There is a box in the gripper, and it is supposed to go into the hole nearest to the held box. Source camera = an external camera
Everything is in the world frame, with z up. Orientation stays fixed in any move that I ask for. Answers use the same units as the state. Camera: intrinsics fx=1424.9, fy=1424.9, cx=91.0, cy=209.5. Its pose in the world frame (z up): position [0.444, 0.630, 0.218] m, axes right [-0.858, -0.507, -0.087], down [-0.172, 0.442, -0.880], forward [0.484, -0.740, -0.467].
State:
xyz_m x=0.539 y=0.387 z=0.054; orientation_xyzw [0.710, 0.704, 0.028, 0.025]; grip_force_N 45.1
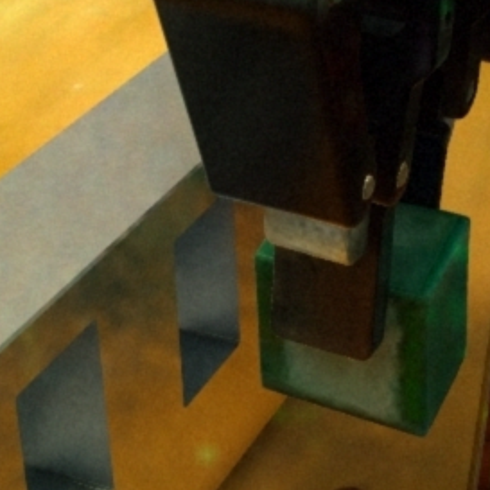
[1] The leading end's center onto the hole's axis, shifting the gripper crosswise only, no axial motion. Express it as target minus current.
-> x=0.000 y=0.011 z=0.000
